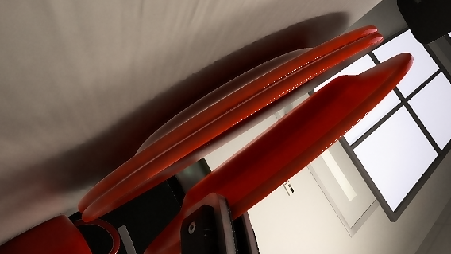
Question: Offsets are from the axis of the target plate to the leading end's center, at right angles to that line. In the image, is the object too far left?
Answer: No
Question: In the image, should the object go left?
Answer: Yes
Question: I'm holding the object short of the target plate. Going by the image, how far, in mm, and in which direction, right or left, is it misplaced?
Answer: 13.3 mm, right
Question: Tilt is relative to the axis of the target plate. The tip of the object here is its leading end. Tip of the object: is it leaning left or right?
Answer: Left.
